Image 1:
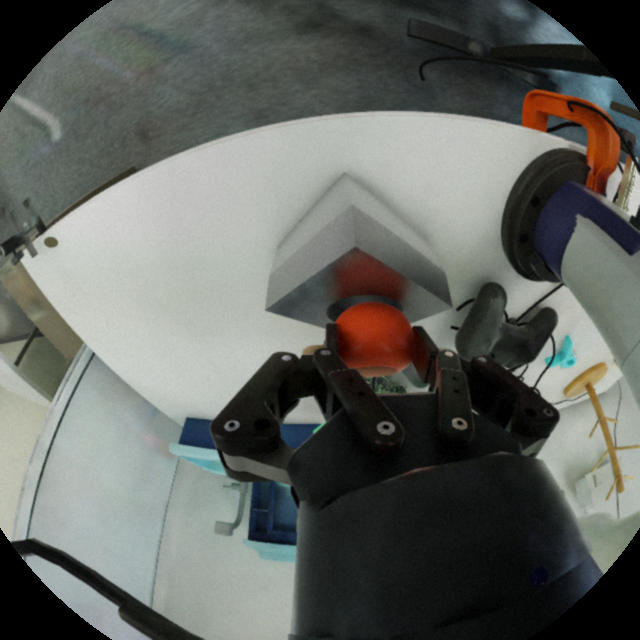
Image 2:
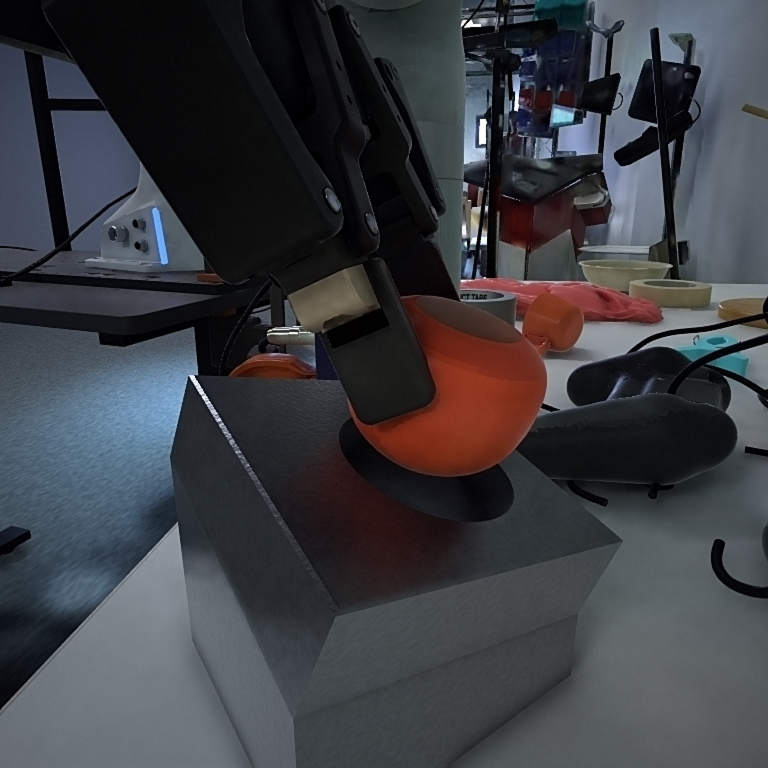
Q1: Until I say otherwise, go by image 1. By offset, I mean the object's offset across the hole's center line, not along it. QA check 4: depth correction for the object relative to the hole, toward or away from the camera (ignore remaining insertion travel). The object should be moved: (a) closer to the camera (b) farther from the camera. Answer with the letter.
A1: b
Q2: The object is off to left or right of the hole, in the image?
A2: Right
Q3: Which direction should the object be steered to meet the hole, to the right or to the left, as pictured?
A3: It should be steered to the left.
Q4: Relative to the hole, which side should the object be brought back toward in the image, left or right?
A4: Left
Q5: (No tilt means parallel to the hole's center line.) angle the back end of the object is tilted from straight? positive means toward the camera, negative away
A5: +2°
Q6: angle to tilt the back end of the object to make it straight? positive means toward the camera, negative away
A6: -2°
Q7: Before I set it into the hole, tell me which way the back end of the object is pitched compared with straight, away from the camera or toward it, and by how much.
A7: Toward the camera by 2°
